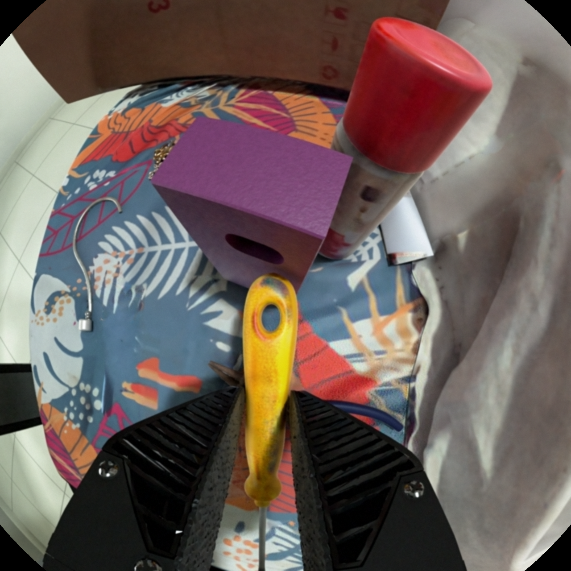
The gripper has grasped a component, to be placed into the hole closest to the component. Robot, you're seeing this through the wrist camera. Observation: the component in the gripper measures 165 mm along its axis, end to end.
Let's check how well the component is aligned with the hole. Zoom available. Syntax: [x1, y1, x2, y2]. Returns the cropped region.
[120, 220, 390, 490]
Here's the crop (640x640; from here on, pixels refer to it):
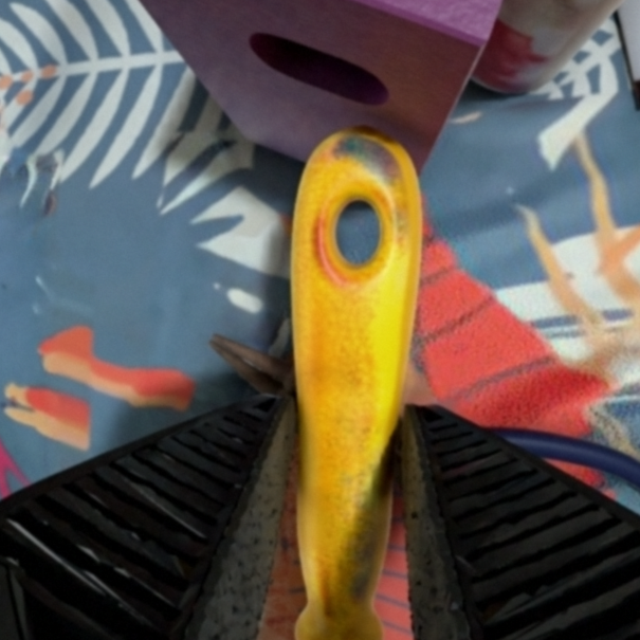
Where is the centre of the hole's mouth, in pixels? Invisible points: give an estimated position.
(318, 70)
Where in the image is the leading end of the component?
(363, 125)
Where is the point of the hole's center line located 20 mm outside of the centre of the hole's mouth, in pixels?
(259, 208)
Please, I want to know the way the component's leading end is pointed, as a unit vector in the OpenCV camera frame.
[0.05, -0.99, 0.12]
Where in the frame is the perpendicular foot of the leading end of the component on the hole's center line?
(312, 83)
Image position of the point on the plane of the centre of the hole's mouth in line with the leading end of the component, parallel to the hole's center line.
(368, 113)
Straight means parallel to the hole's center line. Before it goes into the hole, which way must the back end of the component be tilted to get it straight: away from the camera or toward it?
The back end must be tilted 2° toward the camera.
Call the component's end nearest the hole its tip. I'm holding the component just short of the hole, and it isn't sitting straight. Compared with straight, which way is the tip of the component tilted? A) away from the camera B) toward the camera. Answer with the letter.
B
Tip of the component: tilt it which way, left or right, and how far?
18° to the right
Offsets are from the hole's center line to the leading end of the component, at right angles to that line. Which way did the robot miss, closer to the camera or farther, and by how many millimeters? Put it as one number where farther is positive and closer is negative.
+10.3 mm
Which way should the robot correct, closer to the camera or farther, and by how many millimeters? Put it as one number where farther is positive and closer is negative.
-10.3 mm
